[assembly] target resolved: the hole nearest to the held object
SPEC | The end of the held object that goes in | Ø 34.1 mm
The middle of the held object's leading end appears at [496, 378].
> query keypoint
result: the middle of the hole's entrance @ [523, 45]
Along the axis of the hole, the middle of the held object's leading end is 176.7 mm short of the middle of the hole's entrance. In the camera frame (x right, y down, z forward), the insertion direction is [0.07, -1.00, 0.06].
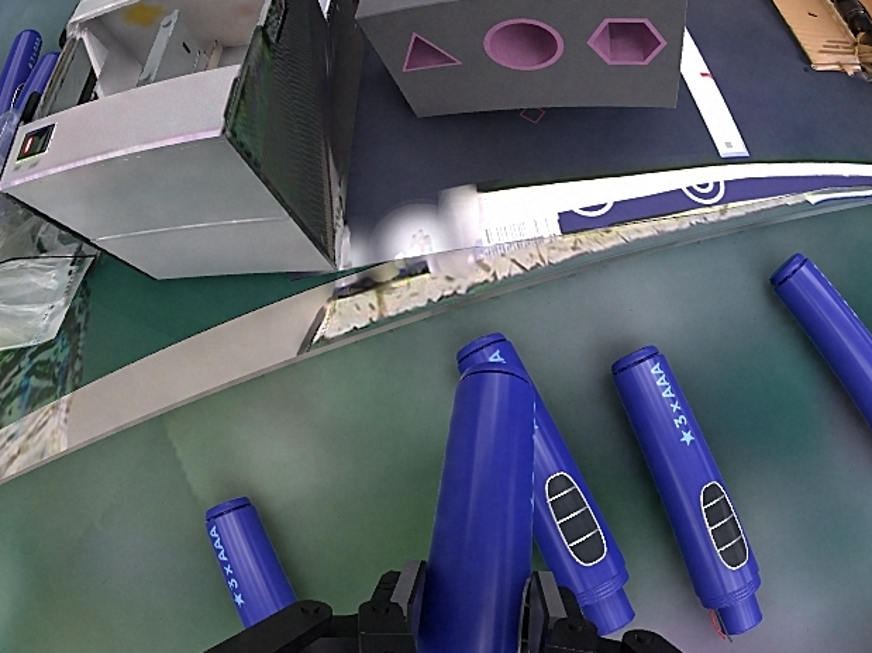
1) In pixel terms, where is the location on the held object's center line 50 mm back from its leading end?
[486, 494]

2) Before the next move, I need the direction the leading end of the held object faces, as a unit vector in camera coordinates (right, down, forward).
[0.09, -0.89, 0.45]

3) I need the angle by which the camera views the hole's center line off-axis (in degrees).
46 deg

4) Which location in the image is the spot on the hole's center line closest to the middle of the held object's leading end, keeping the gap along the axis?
[504, 378]

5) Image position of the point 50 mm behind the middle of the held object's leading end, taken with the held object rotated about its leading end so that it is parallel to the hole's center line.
[487, 501]

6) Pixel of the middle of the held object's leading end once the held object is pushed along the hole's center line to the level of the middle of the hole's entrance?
[517, 45]

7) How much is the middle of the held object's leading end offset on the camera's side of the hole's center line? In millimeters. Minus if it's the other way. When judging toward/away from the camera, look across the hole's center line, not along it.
0

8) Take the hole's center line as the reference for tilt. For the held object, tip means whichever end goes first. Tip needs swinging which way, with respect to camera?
Toward the camera.

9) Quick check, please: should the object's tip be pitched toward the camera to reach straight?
Yes
